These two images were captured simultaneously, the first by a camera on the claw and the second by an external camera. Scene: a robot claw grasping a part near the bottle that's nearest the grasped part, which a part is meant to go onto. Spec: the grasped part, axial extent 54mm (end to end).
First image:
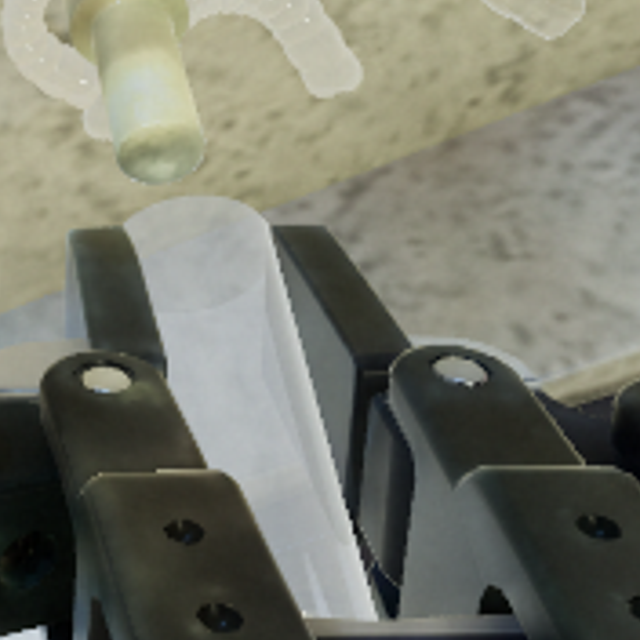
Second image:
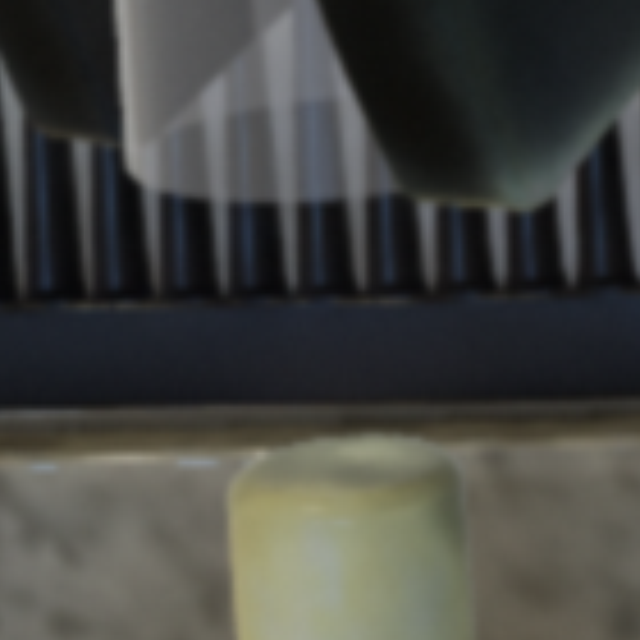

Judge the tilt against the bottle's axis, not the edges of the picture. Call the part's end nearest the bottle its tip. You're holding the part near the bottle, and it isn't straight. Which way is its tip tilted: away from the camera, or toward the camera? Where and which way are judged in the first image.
away

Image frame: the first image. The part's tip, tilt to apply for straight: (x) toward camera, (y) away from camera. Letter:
x

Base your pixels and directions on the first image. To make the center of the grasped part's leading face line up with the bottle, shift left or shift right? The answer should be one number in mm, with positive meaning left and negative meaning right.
0

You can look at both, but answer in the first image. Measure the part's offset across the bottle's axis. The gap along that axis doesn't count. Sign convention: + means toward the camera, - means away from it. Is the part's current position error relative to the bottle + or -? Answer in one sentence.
The error is -.

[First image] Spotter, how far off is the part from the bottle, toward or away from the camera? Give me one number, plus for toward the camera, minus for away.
-2 mm
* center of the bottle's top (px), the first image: (161, 156)
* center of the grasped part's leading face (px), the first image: (189, 256)
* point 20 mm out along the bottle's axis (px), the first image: (188, 269)
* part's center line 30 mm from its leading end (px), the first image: (232, 453)
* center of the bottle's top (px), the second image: (344, 464)
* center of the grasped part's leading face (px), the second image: (335, 146)
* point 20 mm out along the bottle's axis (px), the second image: (317, 75)
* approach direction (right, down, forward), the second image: [0.06, 1.00, 0.08]
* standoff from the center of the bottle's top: 16 mm
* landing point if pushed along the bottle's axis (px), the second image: (356, 449)
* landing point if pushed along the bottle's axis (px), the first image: (168, 168)
